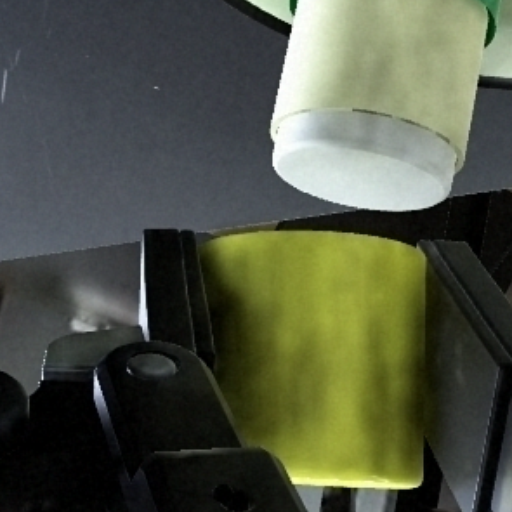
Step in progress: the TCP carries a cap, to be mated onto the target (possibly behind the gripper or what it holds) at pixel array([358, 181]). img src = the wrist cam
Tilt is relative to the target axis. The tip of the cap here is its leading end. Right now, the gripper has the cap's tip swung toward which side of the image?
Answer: Left
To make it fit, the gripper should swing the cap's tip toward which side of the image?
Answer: Right
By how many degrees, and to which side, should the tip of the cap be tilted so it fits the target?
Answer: 10° to the right
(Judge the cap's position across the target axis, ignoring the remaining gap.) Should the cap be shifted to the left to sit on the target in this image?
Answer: No
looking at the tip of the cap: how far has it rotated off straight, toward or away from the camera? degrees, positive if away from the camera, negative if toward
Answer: -4°
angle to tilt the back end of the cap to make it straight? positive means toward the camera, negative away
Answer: +4°
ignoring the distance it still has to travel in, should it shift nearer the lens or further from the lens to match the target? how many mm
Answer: further from the lens, 3.8 mm
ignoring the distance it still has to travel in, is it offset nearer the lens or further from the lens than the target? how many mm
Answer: nearer the lens, 3.8 mm
